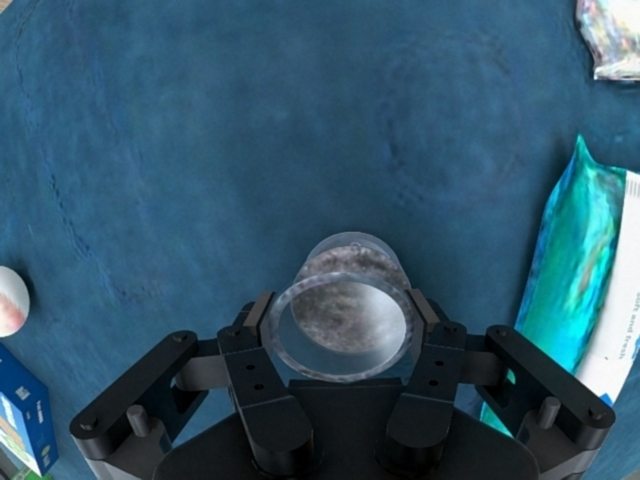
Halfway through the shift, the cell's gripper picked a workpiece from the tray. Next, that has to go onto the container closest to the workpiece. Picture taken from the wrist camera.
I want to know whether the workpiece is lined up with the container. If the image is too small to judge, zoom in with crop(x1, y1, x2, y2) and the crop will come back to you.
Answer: crop(200, 140, 460, 400)
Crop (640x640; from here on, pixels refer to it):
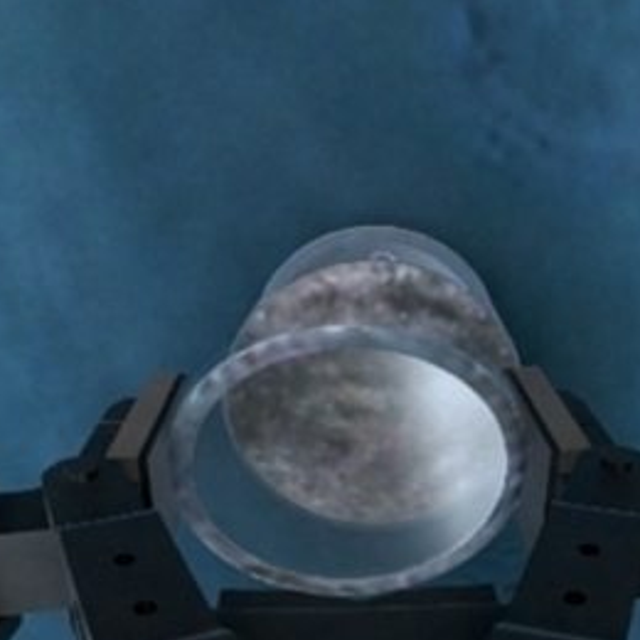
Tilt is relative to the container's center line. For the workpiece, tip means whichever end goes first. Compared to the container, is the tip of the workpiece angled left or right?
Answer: Left.
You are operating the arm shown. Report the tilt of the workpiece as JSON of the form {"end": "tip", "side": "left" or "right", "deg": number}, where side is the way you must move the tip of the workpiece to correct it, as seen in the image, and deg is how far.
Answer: {"end": "tip", "side": "right", "deg": 4}
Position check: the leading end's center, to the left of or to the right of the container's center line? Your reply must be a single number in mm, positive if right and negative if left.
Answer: -3.8
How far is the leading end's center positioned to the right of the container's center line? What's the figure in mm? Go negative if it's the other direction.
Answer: -3.8
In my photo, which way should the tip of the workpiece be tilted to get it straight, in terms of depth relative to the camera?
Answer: Away from the camera
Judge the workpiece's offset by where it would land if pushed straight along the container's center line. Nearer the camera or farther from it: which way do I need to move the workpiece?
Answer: Nearer the camera.
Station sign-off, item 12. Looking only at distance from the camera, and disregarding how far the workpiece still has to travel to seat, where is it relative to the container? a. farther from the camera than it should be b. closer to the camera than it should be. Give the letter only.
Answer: a
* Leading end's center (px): x=347, y=457
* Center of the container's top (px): x=372, y=402
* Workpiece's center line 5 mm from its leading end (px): x=347, y=476
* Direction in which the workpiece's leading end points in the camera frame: [0.04, -0.44, 0.90]
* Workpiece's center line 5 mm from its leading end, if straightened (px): x=346, y=472
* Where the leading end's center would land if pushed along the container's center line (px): x=352, y=406
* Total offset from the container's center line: 3.9 mm
